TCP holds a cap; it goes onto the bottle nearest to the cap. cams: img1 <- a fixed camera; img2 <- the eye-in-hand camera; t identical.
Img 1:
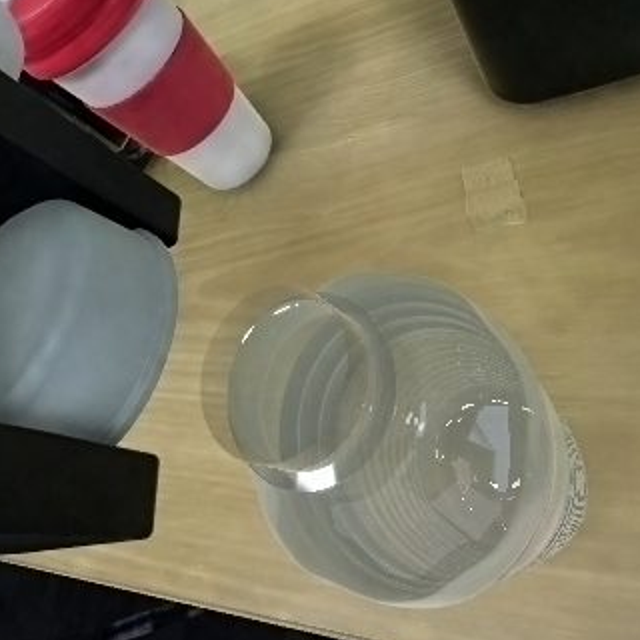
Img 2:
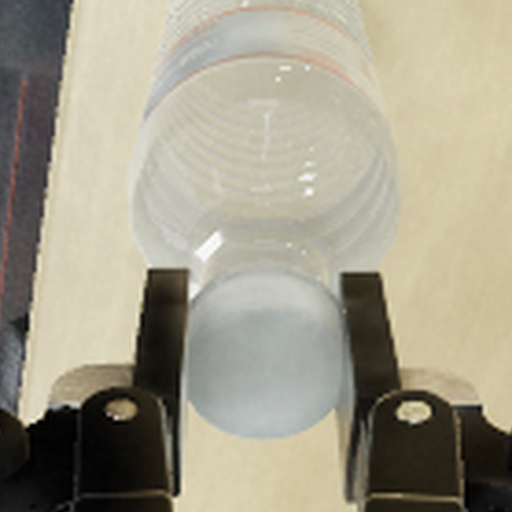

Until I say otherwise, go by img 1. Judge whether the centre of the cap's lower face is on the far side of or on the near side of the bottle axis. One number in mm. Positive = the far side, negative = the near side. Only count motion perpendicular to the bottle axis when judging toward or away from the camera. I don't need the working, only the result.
9.8
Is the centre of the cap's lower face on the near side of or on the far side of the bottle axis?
Far side
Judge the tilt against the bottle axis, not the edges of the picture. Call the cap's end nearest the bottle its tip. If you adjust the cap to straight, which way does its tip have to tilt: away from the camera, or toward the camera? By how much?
Away from the camera, 4 degrees
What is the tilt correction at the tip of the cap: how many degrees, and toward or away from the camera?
4° away from the camera
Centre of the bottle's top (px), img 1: (293,377)
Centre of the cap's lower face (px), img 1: (88,341)
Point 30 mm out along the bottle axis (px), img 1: (165,322)
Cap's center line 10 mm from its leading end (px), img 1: (10,317)
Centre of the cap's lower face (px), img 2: (264,338)
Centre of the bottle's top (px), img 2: (263,294)
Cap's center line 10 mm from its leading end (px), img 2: (264,370)
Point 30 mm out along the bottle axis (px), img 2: (262,384)
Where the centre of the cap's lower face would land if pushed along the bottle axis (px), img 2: (265,247)
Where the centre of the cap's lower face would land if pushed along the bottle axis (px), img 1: (235,390)
